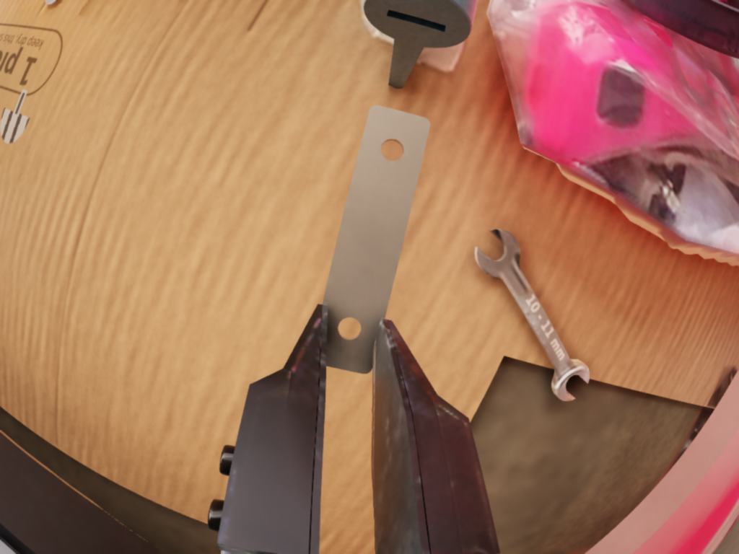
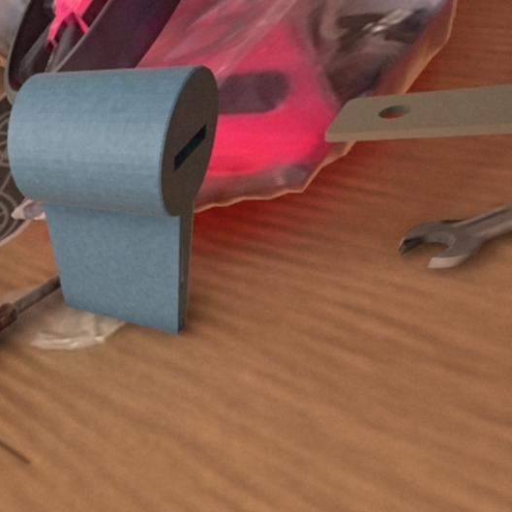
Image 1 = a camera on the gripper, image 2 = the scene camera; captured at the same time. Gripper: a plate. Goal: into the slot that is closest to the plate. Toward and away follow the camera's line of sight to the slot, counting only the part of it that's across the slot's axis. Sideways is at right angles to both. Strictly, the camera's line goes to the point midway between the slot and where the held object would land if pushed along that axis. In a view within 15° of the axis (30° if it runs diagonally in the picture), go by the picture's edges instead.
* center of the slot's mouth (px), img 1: (416, 20)
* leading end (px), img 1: (401, 112)
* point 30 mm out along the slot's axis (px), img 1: (392, 106)
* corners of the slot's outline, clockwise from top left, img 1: (387, 9), (447, 26), (444, 31), (386, 15)
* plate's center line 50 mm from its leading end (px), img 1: (356, 301)
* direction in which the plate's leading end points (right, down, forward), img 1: [0.23, -0.97, -0.07]
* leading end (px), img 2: (335, 120)
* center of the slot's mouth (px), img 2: (190, 147)
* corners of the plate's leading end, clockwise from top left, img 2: (349, 98), (347, 107), (322, 142), (323, 134)
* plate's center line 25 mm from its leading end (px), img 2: (479, 110)
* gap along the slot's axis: 32.9 mm
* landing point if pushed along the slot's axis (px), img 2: (196, 119)
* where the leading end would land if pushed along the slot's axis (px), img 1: (428, 13)
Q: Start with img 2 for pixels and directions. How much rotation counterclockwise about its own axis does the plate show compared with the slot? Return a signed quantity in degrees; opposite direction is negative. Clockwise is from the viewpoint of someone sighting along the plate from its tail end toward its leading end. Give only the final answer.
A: 0
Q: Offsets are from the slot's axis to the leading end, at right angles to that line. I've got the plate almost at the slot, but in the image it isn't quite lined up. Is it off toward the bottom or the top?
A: top
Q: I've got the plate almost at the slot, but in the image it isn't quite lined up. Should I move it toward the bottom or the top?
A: bottom
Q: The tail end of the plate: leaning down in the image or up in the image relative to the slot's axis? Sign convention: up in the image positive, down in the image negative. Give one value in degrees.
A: 4
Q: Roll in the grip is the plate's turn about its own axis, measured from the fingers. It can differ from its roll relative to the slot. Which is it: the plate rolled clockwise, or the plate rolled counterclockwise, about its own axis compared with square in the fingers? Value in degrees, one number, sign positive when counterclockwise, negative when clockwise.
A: 6
